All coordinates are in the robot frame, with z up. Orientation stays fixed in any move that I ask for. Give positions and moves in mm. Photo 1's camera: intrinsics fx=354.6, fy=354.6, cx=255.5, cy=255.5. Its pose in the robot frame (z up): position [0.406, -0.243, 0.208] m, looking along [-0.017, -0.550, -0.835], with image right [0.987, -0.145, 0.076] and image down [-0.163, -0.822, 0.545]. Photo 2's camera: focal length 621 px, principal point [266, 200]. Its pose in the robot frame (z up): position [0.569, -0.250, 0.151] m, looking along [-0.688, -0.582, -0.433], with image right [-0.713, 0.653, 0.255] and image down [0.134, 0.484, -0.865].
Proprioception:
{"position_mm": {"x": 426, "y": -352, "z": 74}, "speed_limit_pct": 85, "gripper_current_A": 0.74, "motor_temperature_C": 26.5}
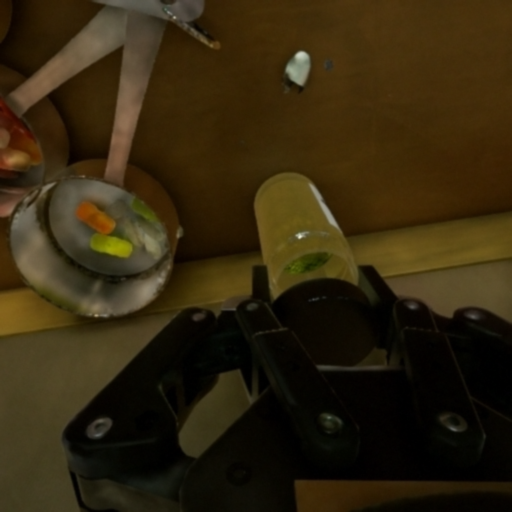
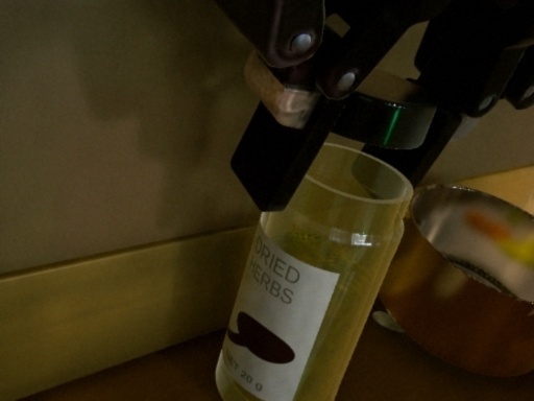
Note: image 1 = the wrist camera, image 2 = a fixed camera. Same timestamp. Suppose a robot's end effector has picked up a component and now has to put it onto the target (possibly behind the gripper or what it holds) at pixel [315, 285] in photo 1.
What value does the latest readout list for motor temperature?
26.5 C
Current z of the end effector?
74 mm
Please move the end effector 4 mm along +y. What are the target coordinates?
{"x": 426, "y": -348, "z": 74}
